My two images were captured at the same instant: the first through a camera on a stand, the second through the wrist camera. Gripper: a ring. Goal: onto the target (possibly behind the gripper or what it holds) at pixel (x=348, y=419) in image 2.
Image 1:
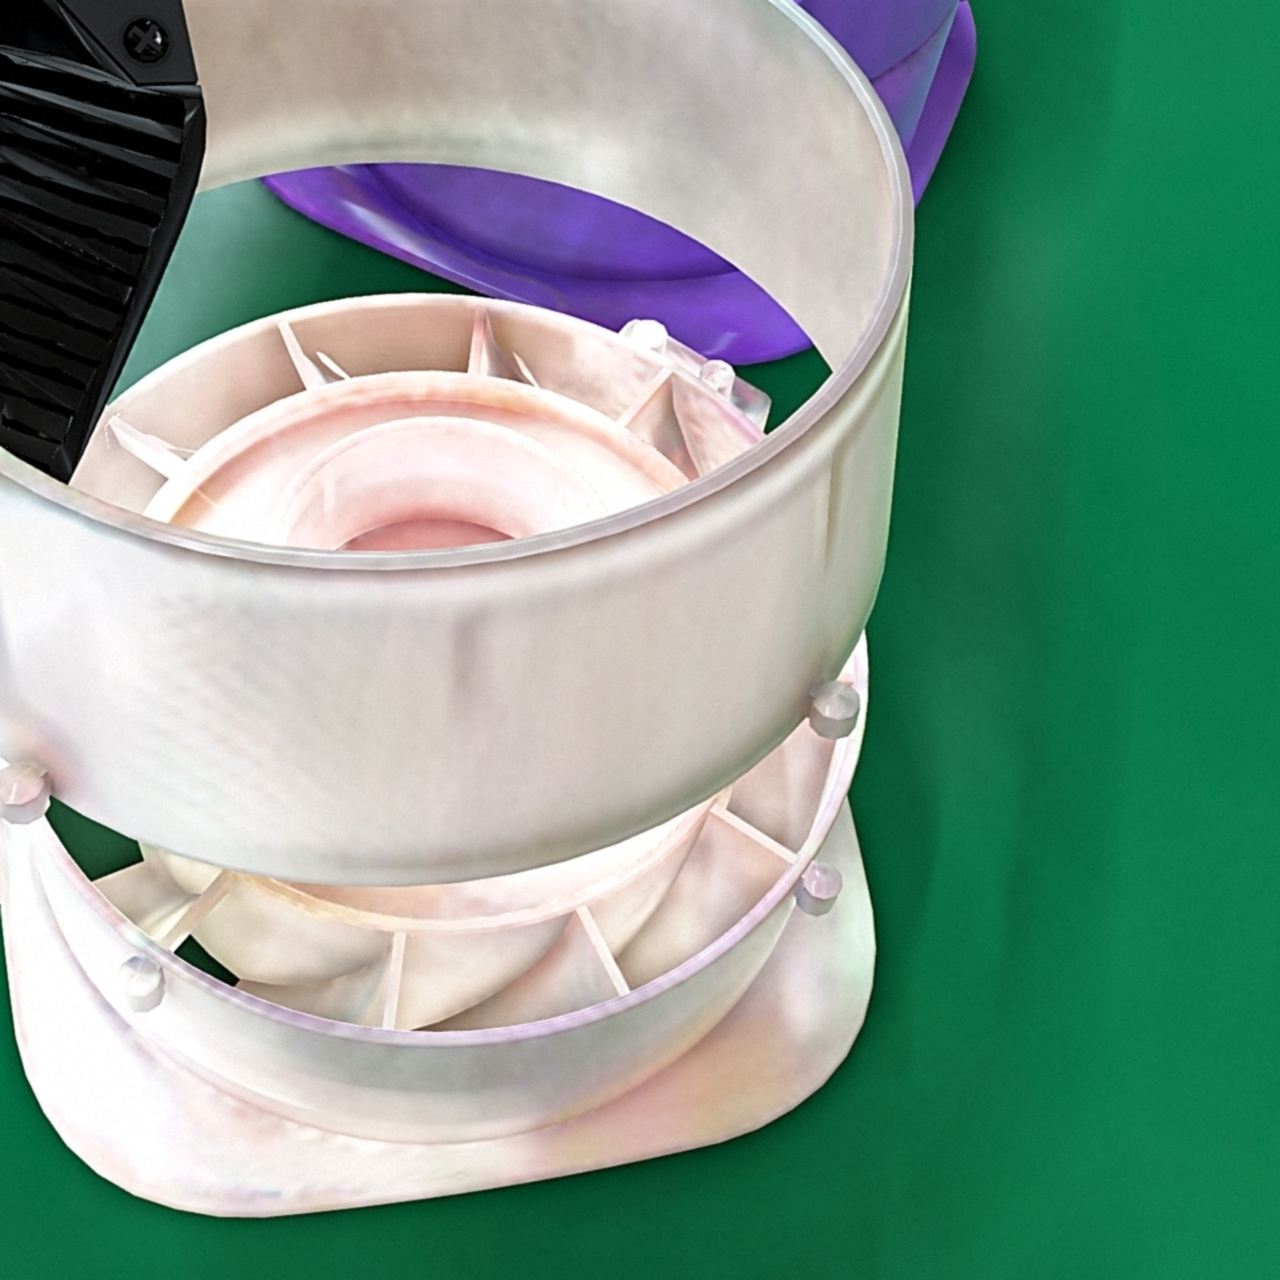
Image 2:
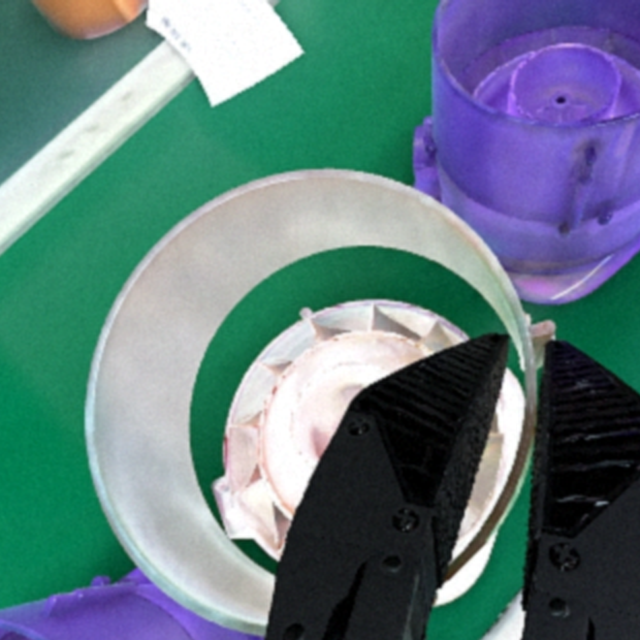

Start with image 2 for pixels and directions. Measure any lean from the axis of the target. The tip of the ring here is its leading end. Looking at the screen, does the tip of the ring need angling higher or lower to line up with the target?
Lower
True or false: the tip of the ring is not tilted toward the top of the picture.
False
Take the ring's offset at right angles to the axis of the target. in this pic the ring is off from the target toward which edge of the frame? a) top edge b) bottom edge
b
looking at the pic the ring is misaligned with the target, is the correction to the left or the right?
to the left
